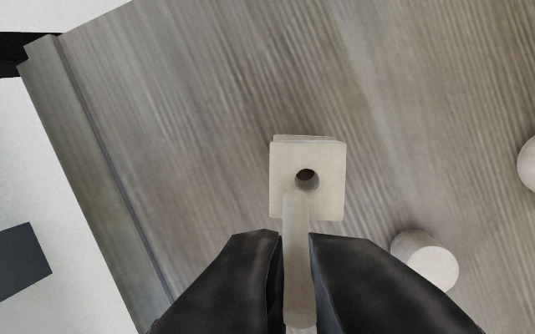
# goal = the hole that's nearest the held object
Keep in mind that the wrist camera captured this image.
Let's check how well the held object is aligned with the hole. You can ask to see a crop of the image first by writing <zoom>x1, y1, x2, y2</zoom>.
<zoom>220, 130, 350, 260</zoom>
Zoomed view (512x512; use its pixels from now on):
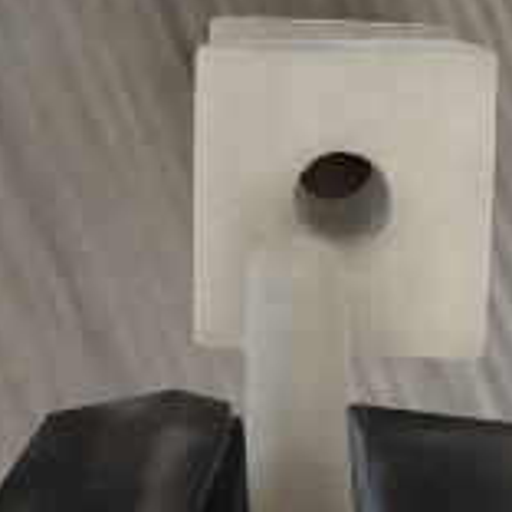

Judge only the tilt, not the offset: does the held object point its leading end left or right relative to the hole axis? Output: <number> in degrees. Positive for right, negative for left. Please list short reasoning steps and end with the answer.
Leading end at (295, 269)
20 mm back along its center line: (301, 423)
If it were straight, that would be at (293, 328)
The difference has a component of 9.1 px right
At about 13.01 px/mm, that's 9.1 / 13.01 = 0.7 mm
Its rear end leans asin(0.7 / 20) = 2° that way, so its leading end points left
Answer: -2

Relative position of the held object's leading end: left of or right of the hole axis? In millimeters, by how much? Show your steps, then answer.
Leading end at (295, 269), hole at (342, 199)
Gap along the axis ≈ 6.6 mm
Pushed straight in, it lands at (295, 254)
Its miss has a component of 46.4 px left
Scale that way ≈ 10.24 px/mm
Offset = 46.4 / 10.24 = 4.5 mm
Answer: left, 4.5 mm

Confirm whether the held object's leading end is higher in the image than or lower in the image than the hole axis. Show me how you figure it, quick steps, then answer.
Leading end at (295, 269), hole at (342, 199)
Gap along the axis ≈ 6.6 mm
Pushed straight in, it lands at (295, 254)
Its miss has a component of 55.4 px down in the image
Scale that way ≈ 10.08 px/mm
Offset = 55.4 / 10.08 = 5.5 mm
Answer: lower

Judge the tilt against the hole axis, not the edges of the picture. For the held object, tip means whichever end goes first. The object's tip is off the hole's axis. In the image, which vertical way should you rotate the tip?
Down

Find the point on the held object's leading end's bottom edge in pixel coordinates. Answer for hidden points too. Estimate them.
(294, 306)

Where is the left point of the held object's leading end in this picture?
(248, 269)

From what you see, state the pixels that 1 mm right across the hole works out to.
10.3

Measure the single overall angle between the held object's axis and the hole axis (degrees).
24°
